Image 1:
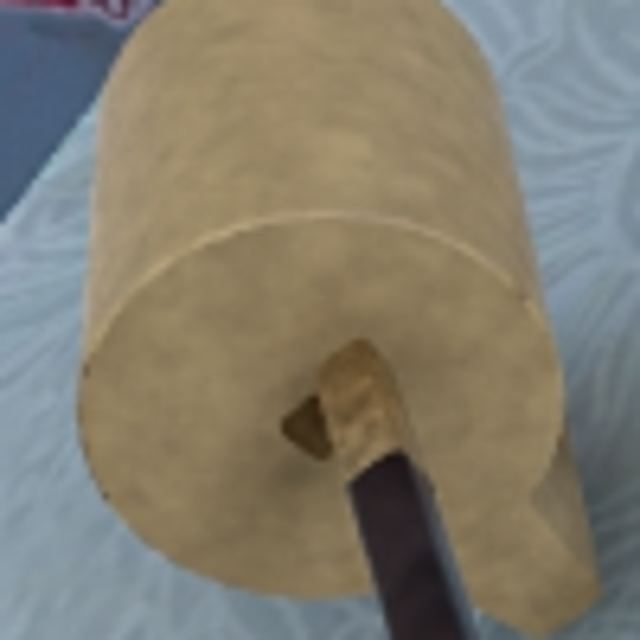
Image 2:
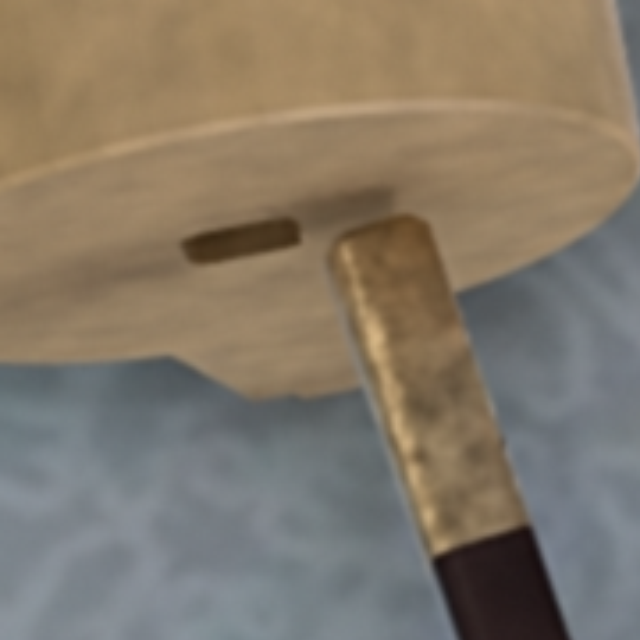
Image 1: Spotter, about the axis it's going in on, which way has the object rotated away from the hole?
Clockwise
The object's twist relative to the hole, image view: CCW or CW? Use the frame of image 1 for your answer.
CW
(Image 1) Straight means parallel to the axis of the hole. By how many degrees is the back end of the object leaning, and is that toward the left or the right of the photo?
6.1°, toward the right.
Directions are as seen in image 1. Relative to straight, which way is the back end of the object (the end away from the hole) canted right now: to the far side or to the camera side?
Camera side
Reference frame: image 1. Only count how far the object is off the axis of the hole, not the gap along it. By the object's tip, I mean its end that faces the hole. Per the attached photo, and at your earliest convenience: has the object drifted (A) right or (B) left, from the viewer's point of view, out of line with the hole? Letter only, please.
A
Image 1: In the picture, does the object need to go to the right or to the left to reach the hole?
It needs to go to the left.
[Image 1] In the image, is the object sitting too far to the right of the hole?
Yes
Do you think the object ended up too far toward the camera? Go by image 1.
Yes
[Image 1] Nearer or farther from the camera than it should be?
nearer
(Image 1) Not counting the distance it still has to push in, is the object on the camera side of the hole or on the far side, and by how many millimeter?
On the camera side, 8.9 mm.
